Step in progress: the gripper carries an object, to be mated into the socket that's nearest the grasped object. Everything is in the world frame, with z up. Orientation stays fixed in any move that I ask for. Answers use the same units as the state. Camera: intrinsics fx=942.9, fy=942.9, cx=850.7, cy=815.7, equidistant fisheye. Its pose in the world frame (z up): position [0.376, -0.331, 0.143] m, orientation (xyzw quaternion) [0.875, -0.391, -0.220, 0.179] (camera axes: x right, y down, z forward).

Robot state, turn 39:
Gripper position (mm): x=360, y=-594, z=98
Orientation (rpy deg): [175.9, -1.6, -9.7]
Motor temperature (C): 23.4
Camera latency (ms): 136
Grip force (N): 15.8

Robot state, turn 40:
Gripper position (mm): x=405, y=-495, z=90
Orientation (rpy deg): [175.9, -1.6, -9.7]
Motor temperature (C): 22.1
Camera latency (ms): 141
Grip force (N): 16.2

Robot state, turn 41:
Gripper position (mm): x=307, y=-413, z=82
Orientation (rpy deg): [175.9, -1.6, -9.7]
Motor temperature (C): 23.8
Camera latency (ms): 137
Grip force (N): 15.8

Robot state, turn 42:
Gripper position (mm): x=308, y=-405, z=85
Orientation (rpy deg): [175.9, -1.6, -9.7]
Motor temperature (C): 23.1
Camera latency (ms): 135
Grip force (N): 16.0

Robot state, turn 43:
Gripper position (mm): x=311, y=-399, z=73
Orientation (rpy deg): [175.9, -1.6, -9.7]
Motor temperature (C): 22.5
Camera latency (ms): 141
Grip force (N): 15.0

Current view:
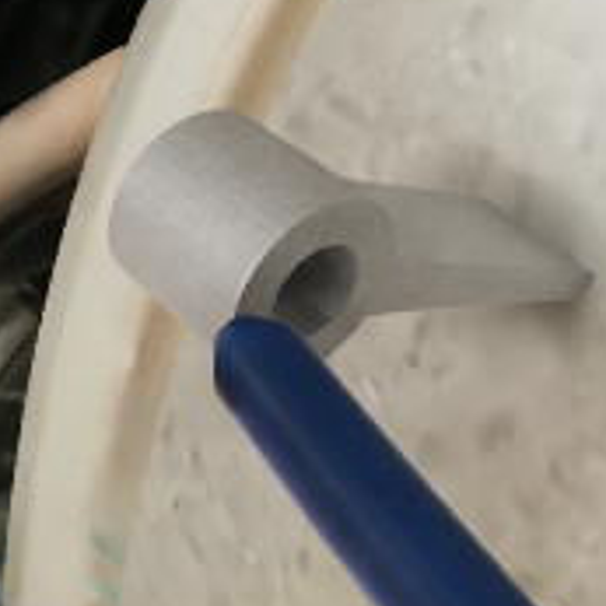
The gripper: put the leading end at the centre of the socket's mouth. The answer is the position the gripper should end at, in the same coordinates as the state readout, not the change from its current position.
x=313, y=-397, z=60
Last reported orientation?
[175.9, -1.6, -9.7]
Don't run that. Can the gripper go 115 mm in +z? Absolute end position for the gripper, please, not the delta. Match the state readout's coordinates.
x=311, y=-399, z=188
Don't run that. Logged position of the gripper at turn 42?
x=308, y=-405, z=85
